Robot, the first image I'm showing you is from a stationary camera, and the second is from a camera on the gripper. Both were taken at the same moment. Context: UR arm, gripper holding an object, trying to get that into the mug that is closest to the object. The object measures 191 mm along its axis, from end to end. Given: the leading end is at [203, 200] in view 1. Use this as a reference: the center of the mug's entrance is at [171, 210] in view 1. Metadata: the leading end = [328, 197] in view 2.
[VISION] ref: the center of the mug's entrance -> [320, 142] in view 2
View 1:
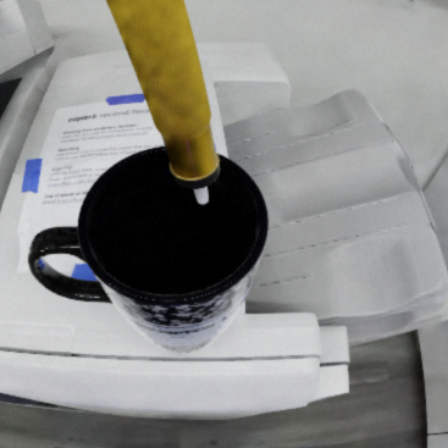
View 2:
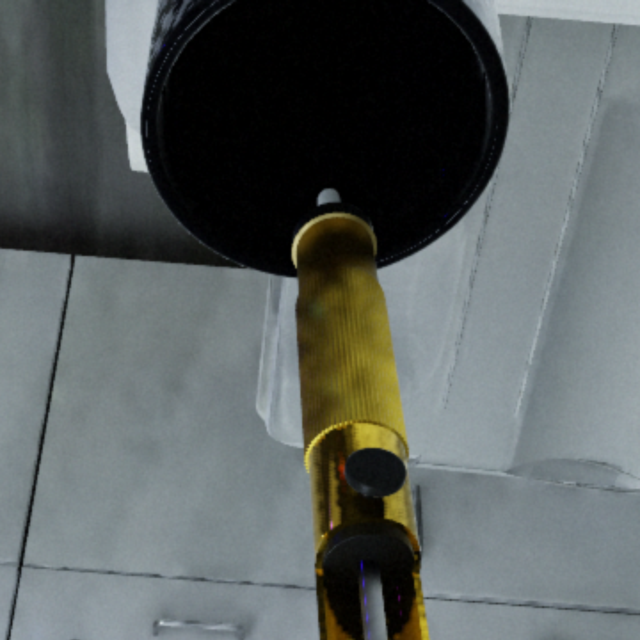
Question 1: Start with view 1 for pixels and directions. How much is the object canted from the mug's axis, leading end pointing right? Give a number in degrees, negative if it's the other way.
8
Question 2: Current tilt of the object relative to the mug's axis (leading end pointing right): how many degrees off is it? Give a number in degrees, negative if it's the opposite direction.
8
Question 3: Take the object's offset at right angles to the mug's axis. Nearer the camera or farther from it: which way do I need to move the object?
Nearer the camera.
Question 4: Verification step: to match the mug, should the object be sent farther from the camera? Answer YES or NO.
NO
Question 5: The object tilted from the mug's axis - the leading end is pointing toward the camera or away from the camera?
toward
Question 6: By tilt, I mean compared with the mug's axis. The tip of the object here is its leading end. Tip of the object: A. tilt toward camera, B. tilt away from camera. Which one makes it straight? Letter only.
B
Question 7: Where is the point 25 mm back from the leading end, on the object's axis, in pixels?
[193, 159]
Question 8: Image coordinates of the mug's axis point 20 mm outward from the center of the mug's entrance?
[166, 181]
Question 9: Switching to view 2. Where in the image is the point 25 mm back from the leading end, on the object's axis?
[334, 253]
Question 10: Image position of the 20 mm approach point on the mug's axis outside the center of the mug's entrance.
[320, 195]
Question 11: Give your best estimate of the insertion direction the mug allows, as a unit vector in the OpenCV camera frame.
[0.08, -0.83, 0.55]
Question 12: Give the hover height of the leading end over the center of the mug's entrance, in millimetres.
2
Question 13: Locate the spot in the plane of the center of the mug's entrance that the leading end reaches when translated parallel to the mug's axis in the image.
[328, 193]
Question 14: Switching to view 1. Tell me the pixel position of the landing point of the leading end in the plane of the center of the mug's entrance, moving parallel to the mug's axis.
[203, 202]
